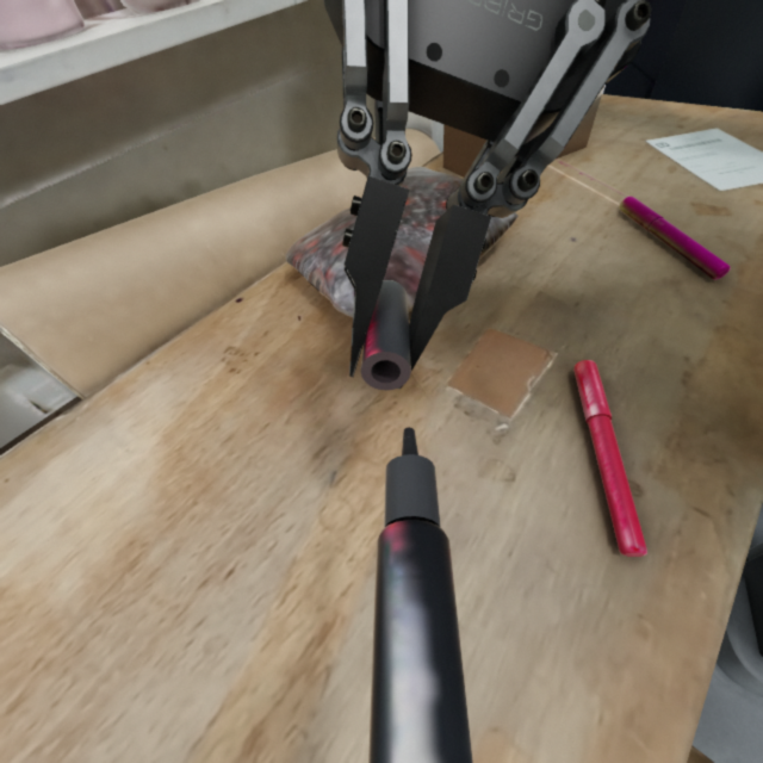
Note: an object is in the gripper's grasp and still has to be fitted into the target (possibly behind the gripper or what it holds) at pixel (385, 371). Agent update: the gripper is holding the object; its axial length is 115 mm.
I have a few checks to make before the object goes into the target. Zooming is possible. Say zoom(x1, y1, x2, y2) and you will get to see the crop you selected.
zoom(230, 280, 510, 560)
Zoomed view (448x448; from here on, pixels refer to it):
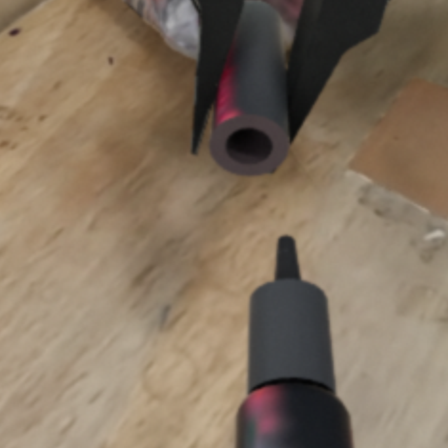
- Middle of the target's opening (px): (248, 146)
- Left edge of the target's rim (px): (225, 146)
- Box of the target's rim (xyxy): [225, 128, 272, 164]
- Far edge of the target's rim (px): (249, 164)
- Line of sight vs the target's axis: 40 deg
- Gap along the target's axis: 22.5 mm
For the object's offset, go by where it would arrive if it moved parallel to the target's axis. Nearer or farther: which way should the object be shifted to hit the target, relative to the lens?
Nearer
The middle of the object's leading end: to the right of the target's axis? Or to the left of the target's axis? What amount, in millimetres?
Right, 6.6 mm
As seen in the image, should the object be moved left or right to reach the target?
Left
